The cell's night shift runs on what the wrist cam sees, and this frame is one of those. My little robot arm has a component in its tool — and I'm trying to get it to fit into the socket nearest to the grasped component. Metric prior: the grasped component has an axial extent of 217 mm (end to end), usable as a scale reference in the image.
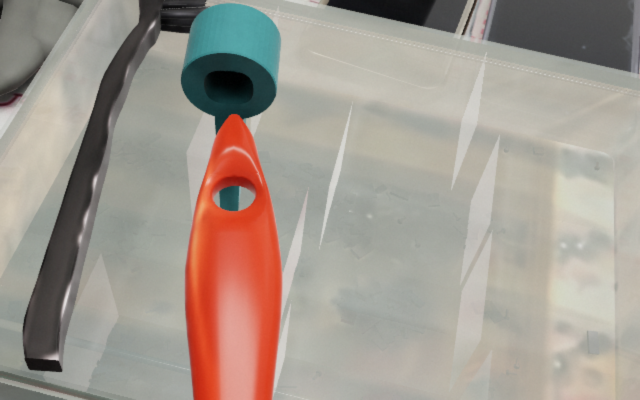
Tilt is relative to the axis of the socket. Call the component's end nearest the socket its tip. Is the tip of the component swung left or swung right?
It's swung left.
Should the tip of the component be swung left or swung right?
It should be swung right.
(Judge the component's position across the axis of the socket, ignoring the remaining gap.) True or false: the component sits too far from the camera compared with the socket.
True
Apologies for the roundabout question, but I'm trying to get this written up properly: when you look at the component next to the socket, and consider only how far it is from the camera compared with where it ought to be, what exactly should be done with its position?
Move it closer to the camera
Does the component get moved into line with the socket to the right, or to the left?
left
